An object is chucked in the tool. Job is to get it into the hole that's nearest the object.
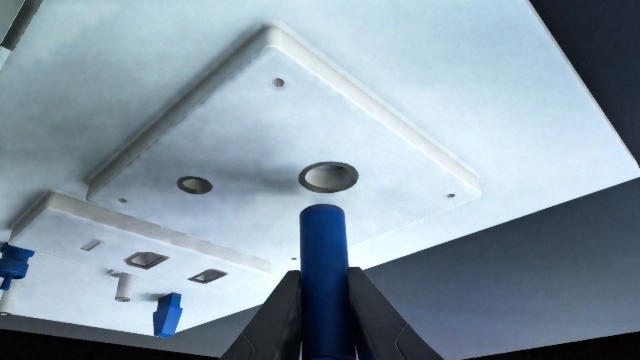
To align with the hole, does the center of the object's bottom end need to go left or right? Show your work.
Leading end at [322, 214], hole at [328, 178]
Gap along the axis ≈ 13.0 mm
Pushed straight in, it lands at [321, 182]
Its miss has a component of 7.7 px left
Scale that way ≈ 2.74 px/mm
Offset = 7.7 / 2.74 = 2.8 mm
=> right
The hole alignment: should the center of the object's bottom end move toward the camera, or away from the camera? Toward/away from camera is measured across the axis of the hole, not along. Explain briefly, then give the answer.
Leading end at [322, 214], hole at [328, 178]
Gap along the axis ≈ 13.0 mm
Pushed straight in, it lands at [321, 182]
Its miss has a component of 4.4 px away from the camera
Scale that way ≈ 1.42 px/mm
Offset = 4.4 / 1.42 = 3.1 mm
=> toward
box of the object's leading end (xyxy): [299, 202, 344, 224]
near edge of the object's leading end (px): [321, 202]
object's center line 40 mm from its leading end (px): [327, 329]
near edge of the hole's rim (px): [328, 165]
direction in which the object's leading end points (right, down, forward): [-0.04, -0.84, 0.53]
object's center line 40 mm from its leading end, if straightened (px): [325, 330]
